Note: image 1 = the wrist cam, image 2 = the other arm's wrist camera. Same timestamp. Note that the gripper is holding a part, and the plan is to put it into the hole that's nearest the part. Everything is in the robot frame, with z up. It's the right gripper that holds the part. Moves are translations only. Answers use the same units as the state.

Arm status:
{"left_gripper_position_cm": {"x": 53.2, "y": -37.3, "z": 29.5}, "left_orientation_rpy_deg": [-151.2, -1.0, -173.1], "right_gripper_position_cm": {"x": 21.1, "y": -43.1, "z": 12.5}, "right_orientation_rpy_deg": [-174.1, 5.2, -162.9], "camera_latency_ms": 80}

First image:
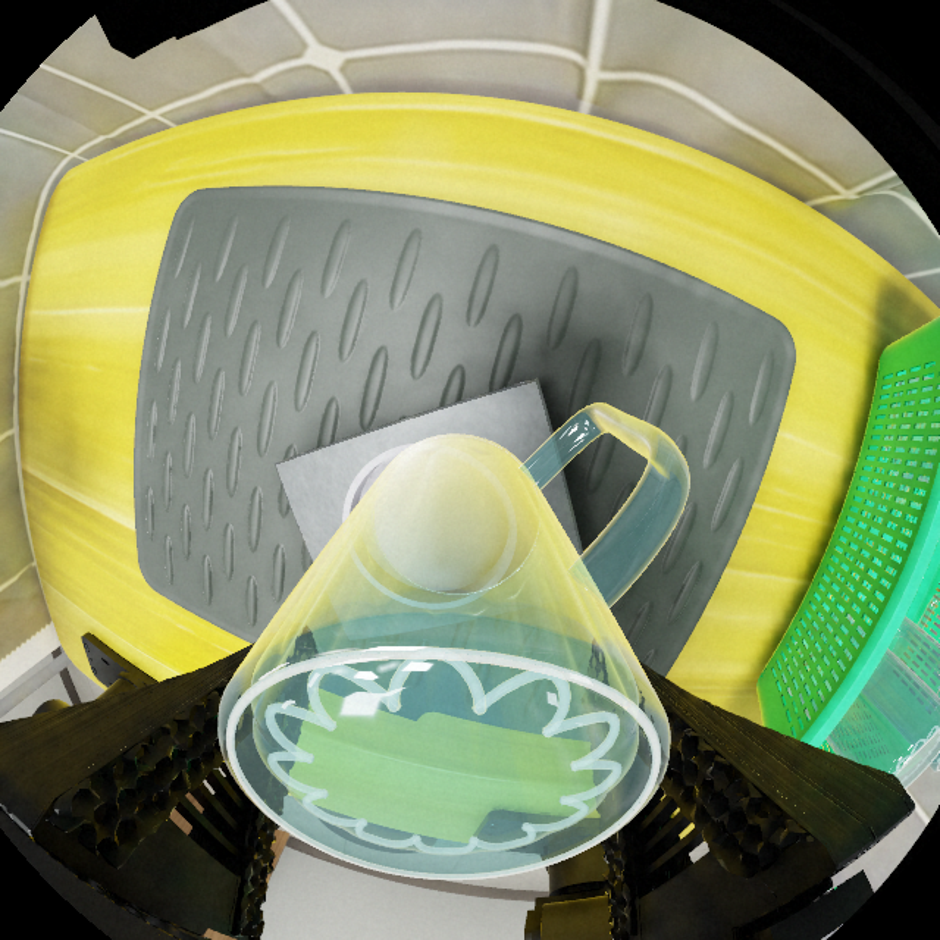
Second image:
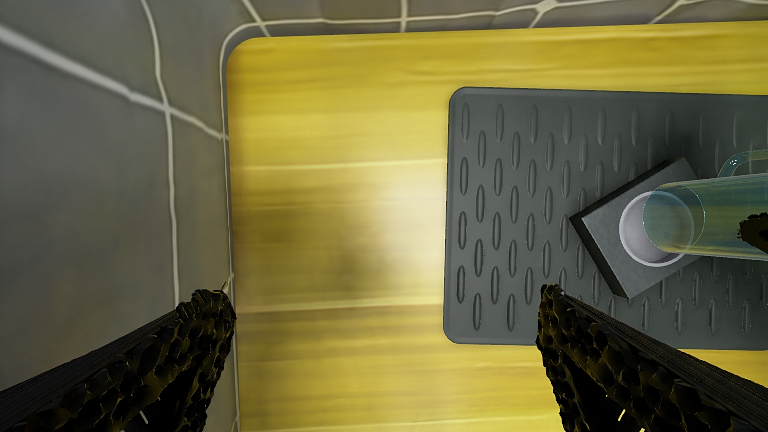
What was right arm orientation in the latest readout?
[-174.1, 5.2, -162.9]
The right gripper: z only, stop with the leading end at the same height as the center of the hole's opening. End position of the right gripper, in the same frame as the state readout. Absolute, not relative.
{"x": 21.1, "y": -43.1, "z": 11.8}
